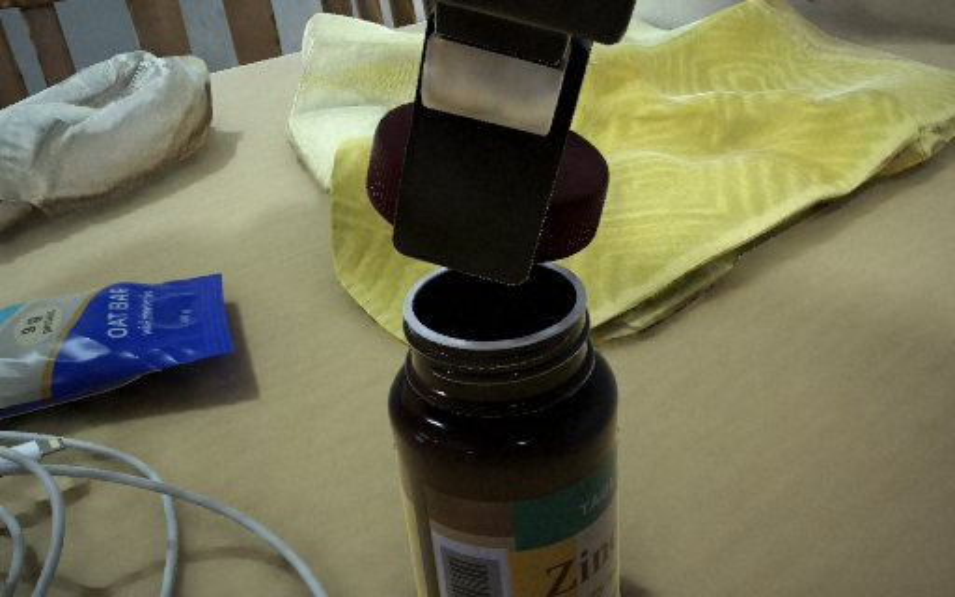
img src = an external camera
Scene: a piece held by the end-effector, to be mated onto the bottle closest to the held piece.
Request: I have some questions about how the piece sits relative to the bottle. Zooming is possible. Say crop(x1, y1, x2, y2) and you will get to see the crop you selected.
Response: crop(280, 50, 700, 470)
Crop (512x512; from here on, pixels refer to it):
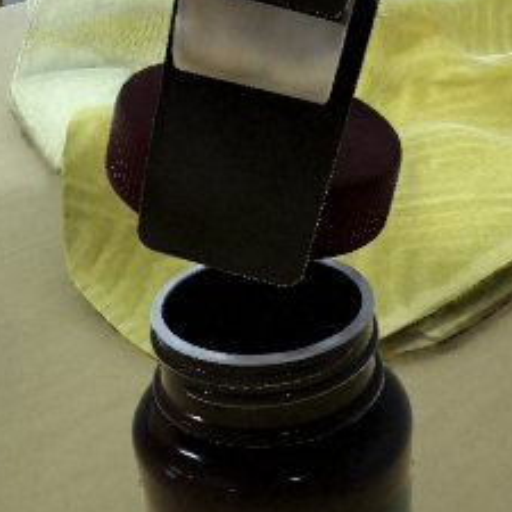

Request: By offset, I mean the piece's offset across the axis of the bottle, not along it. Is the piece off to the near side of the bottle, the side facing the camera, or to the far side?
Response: near

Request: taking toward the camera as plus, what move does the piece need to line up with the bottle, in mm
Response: -3.6 mm

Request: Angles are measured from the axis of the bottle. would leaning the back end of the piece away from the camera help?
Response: yes

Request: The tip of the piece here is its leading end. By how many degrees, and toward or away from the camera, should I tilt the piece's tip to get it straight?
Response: 5 degrees, toward the camera.

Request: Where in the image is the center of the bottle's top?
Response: [262, 300]

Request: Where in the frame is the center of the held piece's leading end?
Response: [247, 183]

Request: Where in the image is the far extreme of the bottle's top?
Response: [257, 249]

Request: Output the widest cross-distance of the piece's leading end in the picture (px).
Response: 288

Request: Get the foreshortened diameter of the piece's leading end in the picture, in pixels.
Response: 131

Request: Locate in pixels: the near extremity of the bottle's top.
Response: [267, 361]

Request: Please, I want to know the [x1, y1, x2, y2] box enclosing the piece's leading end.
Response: [105, 119, 386, 261]

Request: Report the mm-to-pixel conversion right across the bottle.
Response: 6.4

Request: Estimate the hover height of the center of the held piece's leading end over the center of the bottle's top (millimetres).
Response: 21.5

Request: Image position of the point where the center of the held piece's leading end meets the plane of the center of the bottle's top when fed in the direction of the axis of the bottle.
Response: [258, 312]
